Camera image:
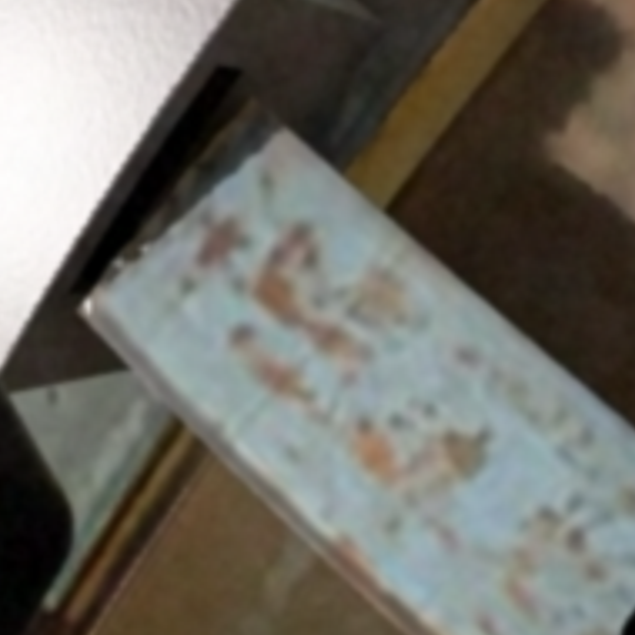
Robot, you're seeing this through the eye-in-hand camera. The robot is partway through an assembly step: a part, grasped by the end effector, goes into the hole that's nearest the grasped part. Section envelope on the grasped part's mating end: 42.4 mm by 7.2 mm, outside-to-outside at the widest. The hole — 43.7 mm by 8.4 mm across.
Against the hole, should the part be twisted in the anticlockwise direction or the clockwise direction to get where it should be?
anticlockwise
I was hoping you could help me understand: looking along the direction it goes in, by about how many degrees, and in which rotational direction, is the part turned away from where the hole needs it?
14° clockwise
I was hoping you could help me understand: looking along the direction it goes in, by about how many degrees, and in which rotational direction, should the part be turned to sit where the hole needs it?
14° counterclockwise
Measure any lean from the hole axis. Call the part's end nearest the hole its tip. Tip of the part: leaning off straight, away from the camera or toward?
Away
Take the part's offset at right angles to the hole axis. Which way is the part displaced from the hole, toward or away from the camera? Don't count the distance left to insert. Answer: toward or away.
away
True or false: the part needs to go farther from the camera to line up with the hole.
False
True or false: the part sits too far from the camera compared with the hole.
True
